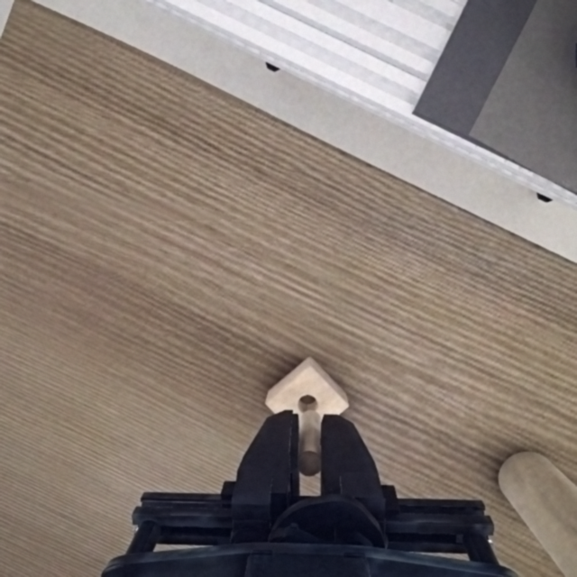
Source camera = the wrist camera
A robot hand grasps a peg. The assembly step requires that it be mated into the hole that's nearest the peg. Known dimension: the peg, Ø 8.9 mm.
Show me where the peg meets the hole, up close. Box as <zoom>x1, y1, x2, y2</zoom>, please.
<zoom>270, 350, 390, 470</zoom>
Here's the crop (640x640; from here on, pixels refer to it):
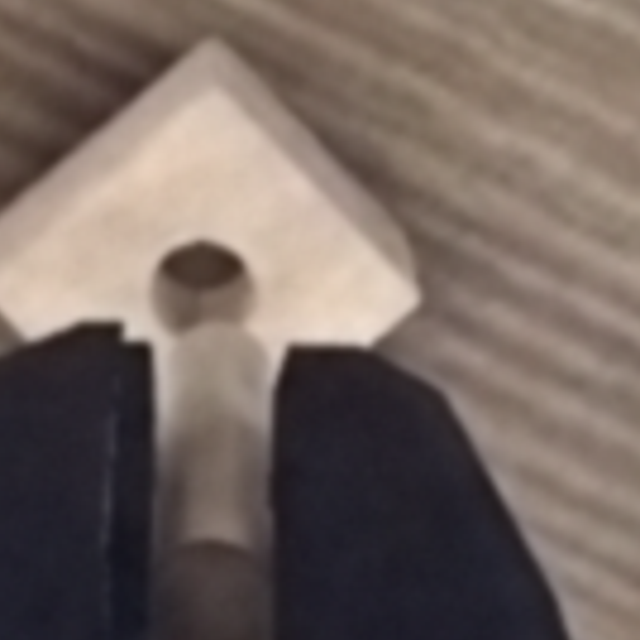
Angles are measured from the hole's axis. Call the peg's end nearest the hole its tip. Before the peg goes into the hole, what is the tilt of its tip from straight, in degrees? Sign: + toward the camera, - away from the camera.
-4.9°
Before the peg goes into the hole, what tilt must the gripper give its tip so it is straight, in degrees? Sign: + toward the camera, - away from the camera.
+4.9°
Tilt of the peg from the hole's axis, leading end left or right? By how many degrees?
0.7° right
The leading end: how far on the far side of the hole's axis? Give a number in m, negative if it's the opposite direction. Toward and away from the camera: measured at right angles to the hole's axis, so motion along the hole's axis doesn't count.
-0.0031
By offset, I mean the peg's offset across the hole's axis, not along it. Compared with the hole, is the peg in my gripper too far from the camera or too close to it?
It's too close to the camera.
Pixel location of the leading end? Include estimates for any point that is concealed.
(219, 372)
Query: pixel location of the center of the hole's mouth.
(201, 294)
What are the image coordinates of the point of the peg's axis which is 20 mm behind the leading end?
(216, 459)
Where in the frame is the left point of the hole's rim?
(149, 293)
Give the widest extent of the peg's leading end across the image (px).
109
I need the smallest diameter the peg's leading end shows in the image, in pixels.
106
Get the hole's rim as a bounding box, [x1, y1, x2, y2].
[149, 243, 254, 345]
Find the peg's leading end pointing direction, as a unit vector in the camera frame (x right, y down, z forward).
[0.06, -0.03, 1.00]
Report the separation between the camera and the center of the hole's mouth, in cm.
23.0 cm
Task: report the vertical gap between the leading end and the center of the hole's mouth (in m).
0.0251
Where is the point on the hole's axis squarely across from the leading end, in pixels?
(200, 408)
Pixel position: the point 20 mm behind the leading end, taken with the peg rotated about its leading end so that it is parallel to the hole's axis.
(219, 482)
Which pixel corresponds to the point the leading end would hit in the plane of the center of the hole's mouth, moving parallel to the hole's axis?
(218, 263)
